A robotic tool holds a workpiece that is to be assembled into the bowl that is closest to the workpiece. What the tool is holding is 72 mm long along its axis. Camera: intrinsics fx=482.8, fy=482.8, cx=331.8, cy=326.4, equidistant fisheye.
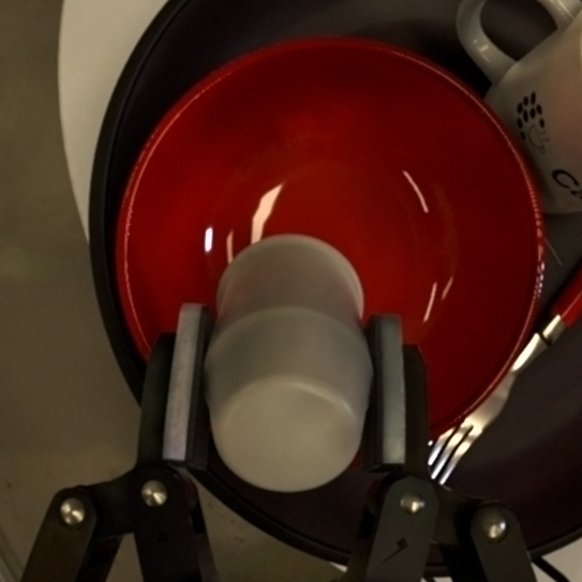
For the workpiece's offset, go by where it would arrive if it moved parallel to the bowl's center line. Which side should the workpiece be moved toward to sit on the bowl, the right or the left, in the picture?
right
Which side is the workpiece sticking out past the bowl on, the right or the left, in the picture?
left
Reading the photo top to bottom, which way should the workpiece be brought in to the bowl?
Toward the top
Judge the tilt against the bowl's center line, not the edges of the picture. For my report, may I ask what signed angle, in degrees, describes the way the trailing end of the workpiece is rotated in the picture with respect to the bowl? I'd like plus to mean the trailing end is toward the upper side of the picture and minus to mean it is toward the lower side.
-17°
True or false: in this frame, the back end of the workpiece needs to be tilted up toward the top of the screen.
True
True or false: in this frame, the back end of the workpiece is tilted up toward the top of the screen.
False
